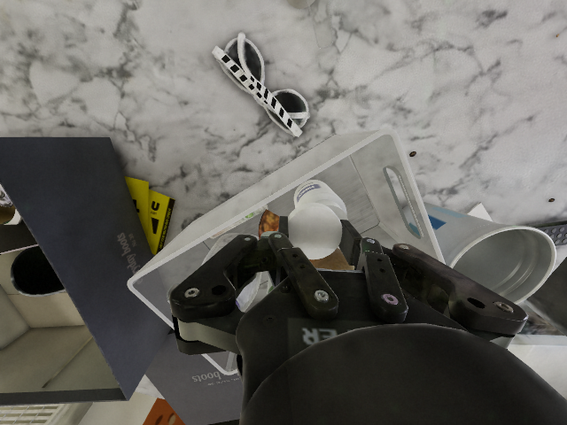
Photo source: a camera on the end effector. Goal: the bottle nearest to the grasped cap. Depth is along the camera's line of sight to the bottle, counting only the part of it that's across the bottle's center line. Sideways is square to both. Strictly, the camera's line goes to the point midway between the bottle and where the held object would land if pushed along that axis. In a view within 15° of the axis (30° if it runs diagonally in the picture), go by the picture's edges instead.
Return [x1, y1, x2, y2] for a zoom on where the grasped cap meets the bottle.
[230, 170, 350, 290]
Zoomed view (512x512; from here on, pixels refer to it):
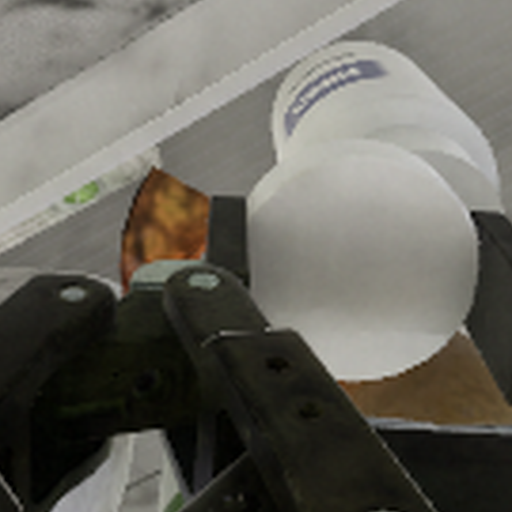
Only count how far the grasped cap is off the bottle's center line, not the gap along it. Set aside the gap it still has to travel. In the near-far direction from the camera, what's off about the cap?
It's too near the camera.
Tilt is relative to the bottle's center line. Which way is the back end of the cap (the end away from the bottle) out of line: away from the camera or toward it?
Toward it
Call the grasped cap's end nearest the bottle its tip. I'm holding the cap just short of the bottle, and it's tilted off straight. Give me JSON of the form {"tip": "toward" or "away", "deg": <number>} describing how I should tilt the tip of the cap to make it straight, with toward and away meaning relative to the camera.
{"tip": "toward", "deg": 4}
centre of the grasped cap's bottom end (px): (348, 248)
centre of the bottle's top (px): (413, 236)
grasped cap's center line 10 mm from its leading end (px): (356, 267)
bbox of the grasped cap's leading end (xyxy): [233, 138, 463, 351]
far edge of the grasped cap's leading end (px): (391, 342)
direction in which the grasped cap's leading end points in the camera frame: [-0.01, -0.28, 0.96]
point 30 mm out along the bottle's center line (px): (448, 301)
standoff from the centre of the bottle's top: 14 mm
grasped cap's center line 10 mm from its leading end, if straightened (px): (356, 270)
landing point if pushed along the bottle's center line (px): (339, 221)
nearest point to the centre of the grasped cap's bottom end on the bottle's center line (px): (428, 264)
